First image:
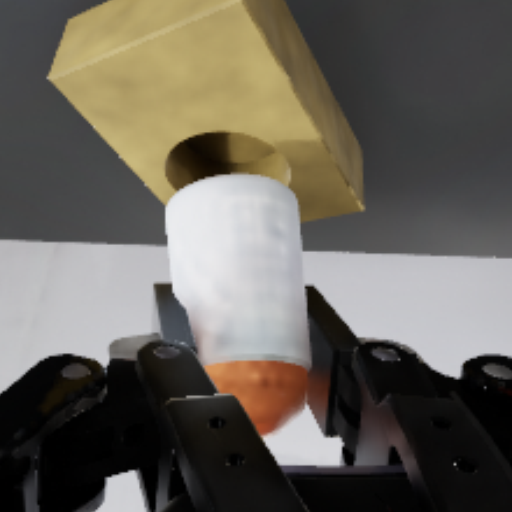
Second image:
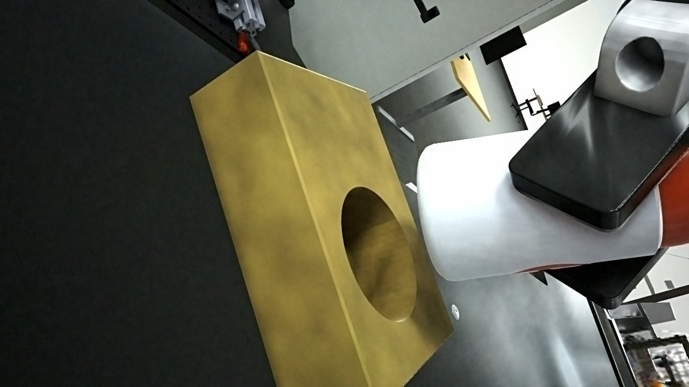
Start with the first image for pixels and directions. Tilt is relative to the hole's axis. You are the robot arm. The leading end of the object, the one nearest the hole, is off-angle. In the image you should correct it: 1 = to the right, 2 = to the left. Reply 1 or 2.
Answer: 1
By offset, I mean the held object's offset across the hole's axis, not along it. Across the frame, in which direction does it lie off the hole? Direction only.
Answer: right
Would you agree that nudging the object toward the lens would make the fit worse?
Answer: Yes
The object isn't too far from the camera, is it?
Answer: No, it isn't.
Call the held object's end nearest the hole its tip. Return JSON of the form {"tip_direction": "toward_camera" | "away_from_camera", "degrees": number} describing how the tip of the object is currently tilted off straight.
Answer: {"tip_direction": "toward_camera", "degrees": 8}
